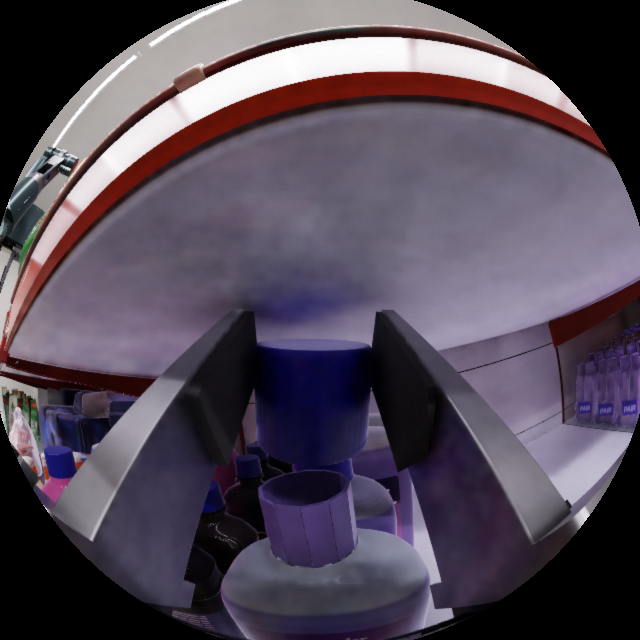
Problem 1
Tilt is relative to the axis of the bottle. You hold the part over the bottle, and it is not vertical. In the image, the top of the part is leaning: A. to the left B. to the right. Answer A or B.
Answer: B

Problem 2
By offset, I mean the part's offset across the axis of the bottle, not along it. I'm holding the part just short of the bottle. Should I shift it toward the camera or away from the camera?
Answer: I should shift it toward the camera.

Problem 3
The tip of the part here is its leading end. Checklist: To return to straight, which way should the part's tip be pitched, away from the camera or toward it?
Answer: The tip should be pitched 16° toward the camera.

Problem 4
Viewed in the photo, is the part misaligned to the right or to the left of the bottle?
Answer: Right

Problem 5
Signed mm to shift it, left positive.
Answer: 5.8 mm

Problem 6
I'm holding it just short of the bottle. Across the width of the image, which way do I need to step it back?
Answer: To the left.
